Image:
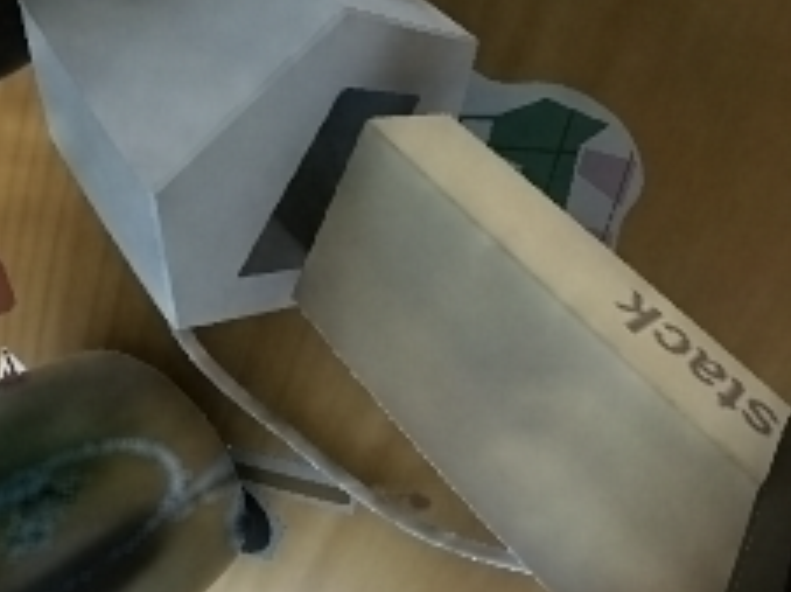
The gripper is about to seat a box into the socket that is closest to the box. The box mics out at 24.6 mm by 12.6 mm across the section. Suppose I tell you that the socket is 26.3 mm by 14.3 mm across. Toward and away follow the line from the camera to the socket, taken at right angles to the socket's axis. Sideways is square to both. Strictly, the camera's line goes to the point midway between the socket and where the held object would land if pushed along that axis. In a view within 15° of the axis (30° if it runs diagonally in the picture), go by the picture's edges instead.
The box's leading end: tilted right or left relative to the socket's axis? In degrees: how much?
0 degrees
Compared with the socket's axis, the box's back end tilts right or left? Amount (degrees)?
0 degrees
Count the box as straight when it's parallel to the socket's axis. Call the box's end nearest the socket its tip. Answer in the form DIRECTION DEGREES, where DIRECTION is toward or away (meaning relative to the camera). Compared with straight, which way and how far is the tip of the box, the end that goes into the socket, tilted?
away 5
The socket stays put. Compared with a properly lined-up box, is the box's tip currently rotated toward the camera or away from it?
The tip is rotated 5° away from the camera.
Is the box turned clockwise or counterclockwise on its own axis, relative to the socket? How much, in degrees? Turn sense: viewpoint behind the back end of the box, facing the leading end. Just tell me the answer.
8 degrees counterclockwise
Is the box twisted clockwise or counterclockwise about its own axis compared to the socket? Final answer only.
Counterclockwise
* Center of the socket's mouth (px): [329, 187]
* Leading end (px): [366, 206]
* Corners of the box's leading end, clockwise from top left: [365, 115], [448, 111], [367, 277], [287, 296]
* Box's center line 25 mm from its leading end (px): [523, 365]
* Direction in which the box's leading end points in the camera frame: [-0.60, -0.54, 0.59]
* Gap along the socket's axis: 4.9 mm
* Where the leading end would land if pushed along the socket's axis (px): [339, 179]
